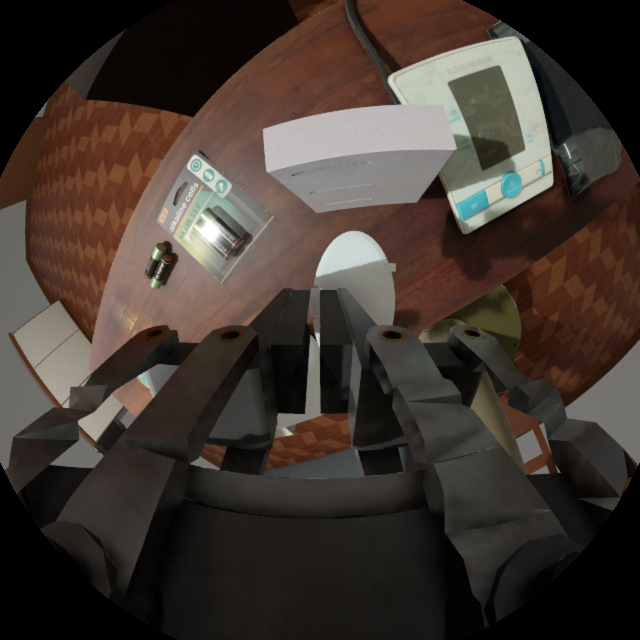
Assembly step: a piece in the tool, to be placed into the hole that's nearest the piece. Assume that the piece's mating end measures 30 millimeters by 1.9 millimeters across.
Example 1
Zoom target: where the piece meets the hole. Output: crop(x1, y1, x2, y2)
crop(260, 170, 420, 330)
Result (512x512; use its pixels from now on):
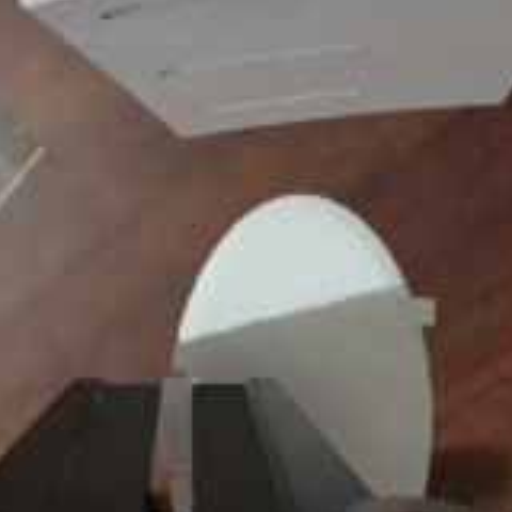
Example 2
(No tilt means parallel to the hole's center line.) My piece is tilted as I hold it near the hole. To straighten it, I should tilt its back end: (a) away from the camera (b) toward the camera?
a
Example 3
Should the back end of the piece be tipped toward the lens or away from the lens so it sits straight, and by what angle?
Away from the lens, 8°
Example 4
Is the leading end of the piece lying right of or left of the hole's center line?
right
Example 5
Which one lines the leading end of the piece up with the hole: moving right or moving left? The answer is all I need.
left
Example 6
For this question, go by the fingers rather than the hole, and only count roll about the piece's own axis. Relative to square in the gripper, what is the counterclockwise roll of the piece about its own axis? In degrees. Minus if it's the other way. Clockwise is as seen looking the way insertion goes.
7
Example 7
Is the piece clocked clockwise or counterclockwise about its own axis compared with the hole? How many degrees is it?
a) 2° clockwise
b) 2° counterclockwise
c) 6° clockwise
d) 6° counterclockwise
c
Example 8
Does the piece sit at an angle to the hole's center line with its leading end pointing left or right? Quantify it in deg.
right, 7°
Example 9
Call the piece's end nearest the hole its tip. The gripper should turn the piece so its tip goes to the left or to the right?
So the tip goes to the left.
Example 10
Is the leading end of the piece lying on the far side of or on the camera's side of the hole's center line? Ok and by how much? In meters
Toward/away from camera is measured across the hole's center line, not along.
camera's side, 0.002 m
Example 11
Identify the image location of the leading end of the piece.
[303, 195]
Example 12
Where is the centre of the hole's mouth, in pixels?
[255, 57]
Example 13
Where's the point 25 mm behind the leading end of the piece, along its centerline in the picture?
[301, 363]
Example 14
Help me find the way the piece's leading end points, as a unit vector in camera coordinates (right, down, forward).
[0.02, -0.99, -0.10]
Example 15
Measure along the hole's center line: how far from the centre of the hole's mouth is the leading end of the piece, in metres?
0.023 m
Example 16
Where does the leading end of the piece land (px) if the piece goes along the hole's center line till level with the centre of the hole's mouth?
[282, 50]
